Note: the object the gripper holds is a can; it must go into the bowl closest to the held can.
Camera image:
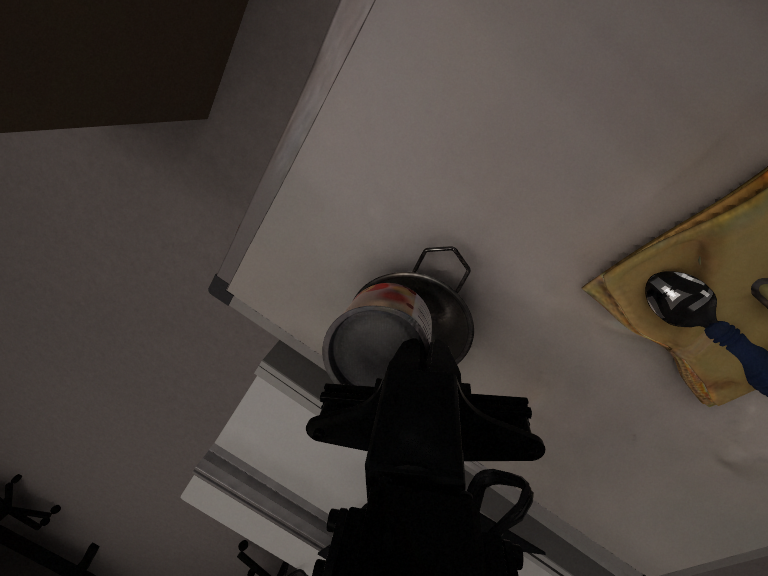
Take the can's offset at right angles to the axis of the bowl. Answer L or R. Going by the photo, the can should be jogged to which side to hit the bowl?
R
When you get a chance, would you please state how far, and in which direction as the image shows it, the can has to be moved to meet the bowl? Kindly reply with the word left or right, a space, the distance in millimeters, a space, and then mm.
right 16 mm
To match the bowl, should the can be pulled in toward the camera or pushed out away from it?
Pushed out
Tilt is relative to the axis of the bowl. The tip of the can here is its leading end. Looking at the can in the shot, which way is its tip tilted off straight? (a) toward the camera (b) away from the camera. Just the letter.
b
